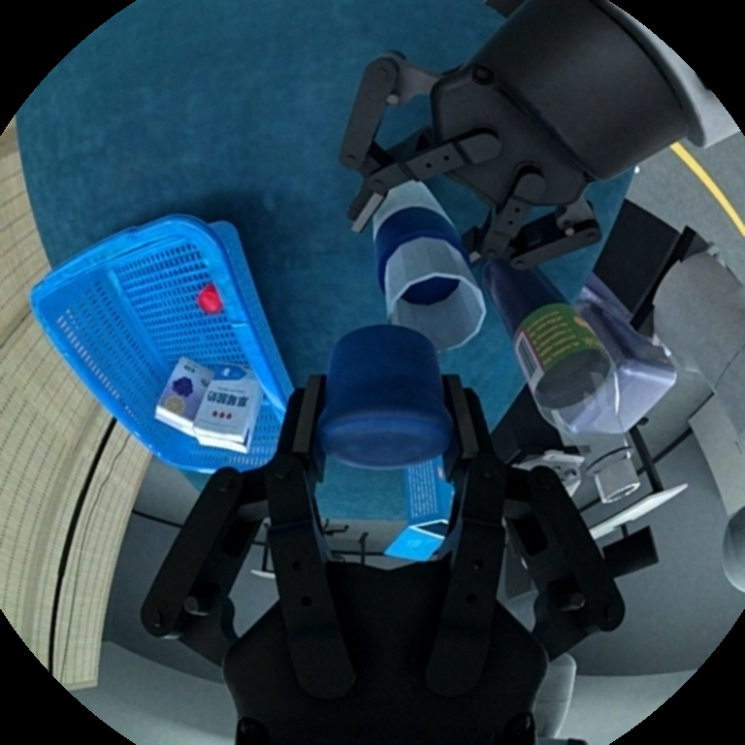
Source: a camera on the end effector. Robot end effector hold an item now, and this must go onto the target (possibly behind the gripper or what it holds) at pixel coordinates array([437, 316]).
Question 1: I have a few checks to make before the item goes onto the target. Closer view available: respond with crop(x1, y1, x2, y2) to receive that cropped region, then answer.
crop(280, 260, 570, 550)
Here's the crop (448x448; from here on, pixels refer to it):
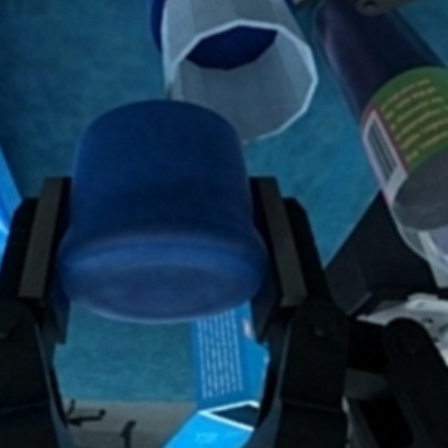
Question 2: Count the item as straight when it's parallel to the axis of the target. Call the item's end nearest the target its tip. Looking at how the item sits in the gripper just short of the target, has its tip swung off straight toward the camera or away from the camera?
Its tip has swung 6° toward the camera.
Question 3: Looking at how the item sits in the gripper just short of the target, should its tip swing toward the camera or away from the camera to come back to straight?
Its tip should swing 6° away from the camera.
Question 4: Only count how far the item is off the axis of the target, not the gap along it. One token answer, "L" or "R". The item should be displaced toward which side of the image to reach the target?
R
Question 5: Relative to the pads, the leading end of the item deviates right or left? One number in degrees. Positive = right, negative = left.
0
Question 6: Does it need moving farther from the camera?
No.
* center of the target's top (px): [243, 88]
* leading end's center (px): [159, 160]
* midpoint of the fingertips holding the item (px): [160, 213]
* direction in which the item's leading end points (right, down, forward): [0.00, -0.80, 0.61]
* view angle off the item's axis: 51°
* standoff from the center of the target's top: 0.6 cm
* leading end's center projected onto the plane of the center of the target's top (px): [159, 145]
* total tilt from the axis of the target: 6°
